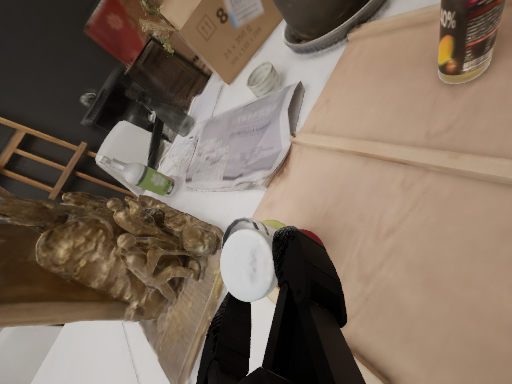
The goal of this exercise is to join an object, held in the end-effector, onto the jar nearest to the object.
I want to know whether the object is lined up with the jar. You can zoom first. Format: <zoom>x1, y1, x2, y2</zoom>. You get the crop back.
<zoom>210, 170, 400, 360</zoom>
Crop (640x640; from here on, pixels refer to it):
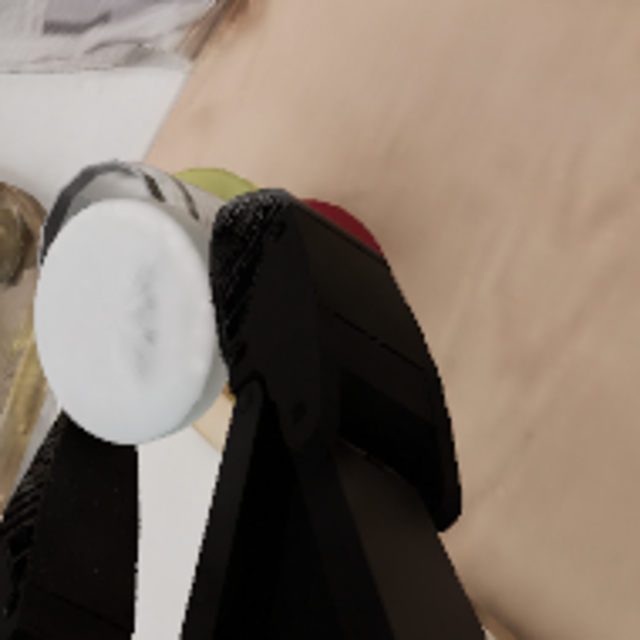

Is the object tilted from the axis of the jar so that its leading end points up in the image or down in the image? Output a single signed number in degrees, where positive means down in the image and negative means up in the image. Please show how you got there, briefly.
Leading end at (140, 312)
10 mm back along its center line: (116, 315)
If it were straight, that would be at (116, 307)
The difference has a component of 7.8 px down in the image
At about 4.17 px/mm, that's 7.8 / 4.17 = 1.9 mm
Its back end leans asin(1.9 / 10) = 11° that way, so its leading end points up in the image
=> -11

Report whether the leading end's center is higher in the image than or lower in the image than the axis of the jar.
Lower

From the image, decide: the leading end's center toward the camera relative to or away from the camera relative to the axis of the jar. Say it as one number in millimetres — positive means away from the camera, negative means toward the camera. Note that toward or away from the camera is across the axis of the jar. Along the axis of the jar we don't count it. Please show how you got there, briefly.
Leading end at (140, 312), jar at (94, 236)
Gap along the axis ≈ 19.0 mm
Pushed straight on, it lands at (181, 321)
Its miss has a component of 104.3 px toward the camera
Scale that way ≈ 2.51 px/mm
Offset = 104.3 / 2.51 = 41.6 mm
=> -41.6
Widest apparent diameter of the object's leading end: 239 px
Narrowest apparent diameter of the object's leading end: 178 px
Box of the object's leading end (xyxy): [59, 198, 238, 437]
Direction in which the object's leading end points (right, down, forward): [0.59, 0.19, 0.78]
